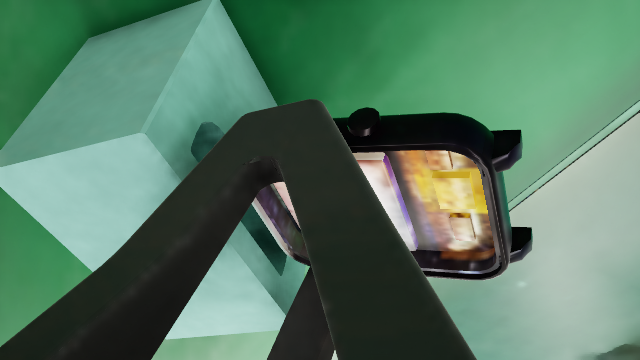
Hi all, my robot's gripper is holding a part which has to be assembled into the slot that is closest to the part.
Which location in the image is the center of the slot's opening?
(247, 199)
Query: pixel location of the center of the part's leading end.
(251, 197)
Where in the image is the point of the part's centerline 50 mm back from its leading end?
(513, 200)
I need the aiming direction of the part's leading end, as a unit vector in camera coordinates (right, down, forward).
[-0.90, 0.00, 0.43]
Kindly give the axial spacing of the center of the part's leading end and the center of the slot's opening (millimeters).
2 mm
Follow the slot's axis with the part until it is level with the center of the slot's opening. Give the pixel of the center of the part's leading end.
(242, 198)
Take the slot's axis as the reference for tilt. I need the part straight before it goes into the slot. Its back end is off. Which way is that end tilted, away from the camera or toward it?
Toward the camera.
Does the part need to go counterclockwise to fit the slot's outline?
No
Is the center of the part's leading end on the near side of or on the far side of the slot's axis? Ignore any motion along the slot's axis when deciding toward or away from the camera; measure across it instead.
Near side
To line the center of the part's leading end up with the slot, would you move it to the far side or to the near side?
Far side
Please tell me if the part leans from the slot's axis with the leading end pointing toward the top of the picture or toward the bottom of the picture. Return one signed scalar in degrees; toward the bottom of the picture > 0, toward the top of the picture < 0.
-9.3
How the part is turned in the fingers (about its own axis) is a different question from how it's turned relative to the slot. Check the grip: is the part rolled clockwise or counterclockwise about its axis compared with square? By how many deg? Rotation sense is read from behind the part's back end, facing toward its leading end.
Clockwise, 0.9 degrees
